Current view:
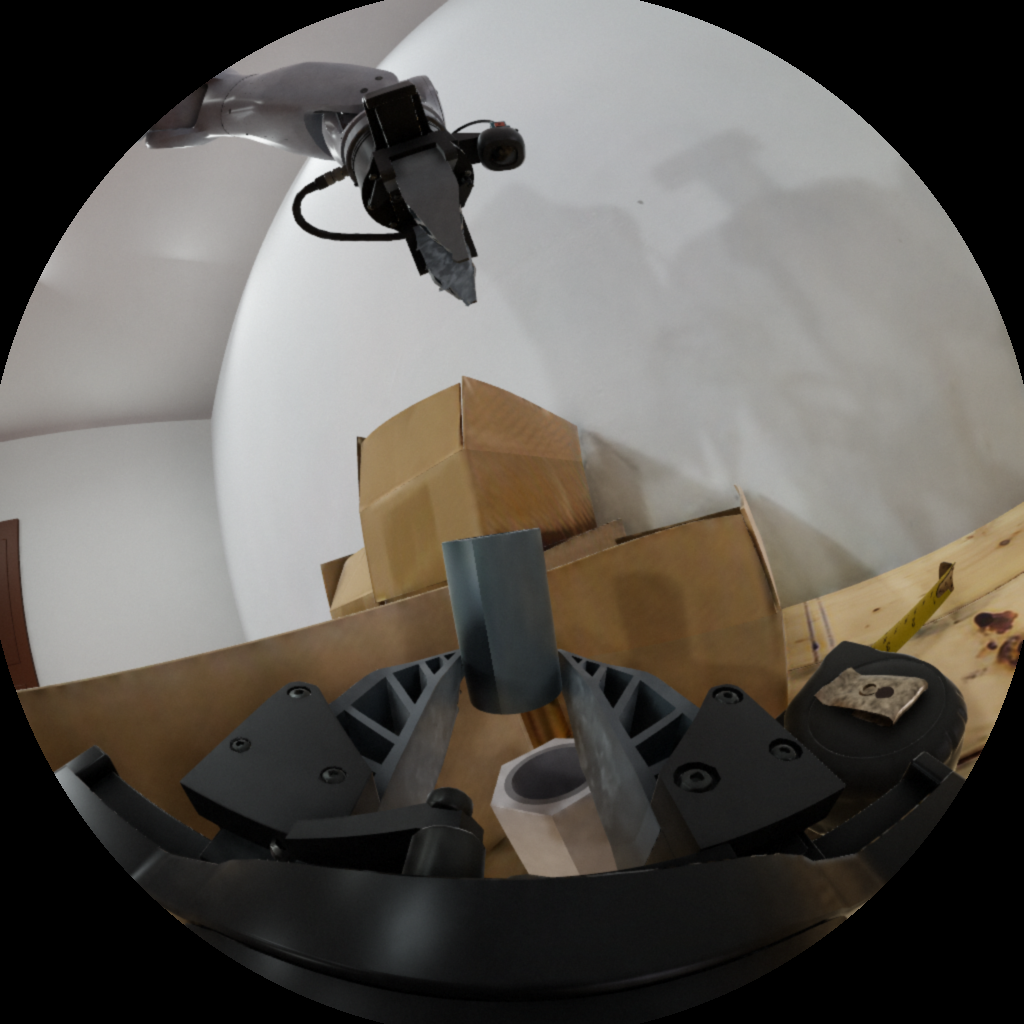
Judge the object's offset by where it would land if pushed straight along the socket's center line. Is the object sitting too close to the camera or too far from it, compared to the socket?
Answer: Too close
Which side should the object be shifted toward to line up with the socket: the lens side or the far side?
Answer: the far side
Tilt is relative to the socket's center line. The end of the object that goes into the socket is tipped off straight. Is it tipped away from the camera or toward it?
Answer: away
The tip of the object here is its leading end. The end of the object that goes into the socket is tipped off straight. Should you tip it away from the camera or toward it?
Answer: toward
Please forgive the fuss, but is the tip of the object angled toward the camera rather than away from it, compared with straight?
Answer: No
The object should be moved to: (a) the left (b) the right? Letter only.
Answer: b
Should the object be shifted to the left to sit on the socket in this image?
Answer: No
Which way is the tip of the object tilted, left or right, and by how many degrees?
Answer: Left, 10 degrees
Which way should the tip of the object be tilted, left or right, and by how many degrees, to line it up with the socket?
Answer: Right, 10 degrees
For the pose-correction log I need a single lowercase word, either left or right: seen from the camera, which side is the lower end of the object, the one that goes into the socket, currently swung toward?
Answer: left
